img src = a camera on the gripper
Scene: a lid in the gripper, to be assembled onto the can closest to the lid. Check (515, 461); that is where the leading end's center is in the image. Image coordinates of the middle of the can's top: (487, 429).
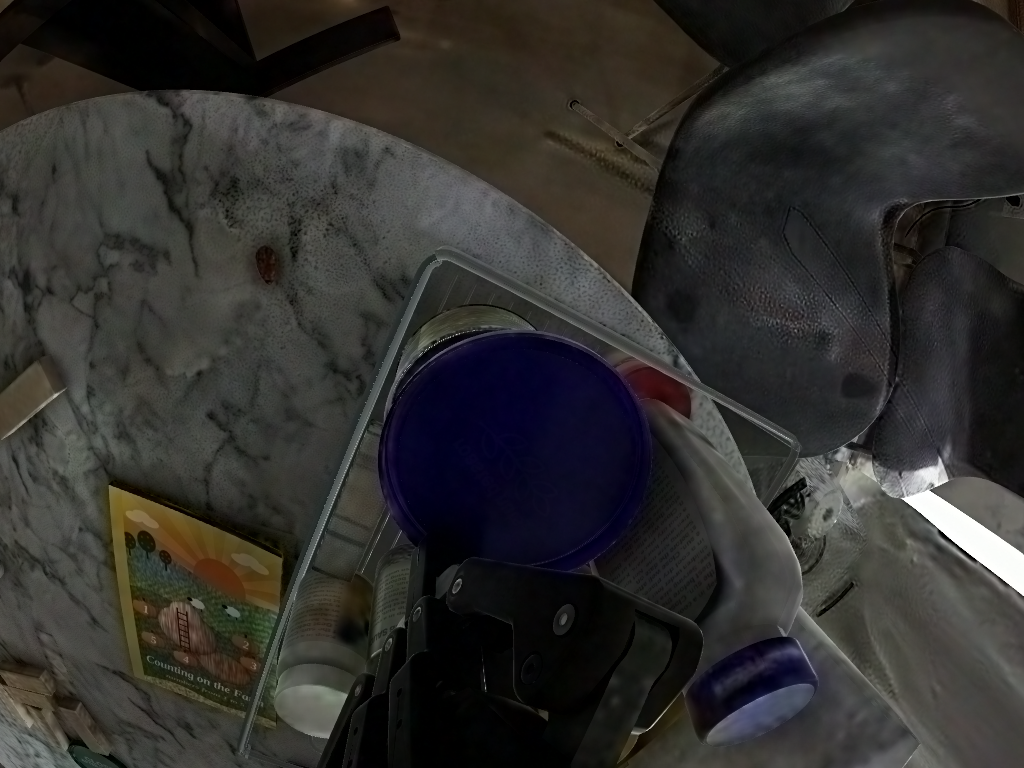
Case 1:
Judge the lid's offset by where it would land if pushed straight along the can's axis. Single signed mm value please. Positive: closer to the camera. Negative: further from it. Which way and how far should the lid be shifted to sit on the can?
-6.2
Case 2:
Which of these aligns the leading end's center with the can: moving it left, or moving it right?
Left
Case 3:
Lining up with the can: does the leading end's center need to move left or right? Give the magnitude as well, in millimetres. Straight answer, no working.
Left, 6.3 mm
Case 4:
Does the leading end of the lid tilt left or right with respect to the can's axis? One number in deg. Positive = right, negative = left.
+3.0
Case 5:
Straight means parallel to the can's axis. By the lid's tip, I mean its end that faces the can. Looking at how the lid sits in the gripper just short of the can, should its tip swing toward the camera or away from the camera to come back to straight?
Its tip should swing 2.7° toward the camera.
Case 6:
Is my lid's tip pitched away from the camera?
Yes.
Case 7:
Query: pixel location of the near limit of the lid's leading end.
(479, 334)
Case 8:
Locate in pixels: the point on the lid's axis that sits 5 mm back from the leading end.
(516, 467)
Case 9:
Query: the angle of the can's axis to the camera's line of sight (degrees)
22.4 degrees
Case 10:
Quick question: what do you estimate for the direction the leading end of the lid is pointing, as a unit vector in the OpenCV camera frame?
[-0.07, -0.26, 0.96]
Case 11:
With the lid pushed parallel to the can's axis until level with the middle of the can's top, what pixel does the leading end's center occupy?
(498, 411)
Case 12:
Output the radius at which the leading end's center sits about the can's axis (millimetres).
8.8 mm
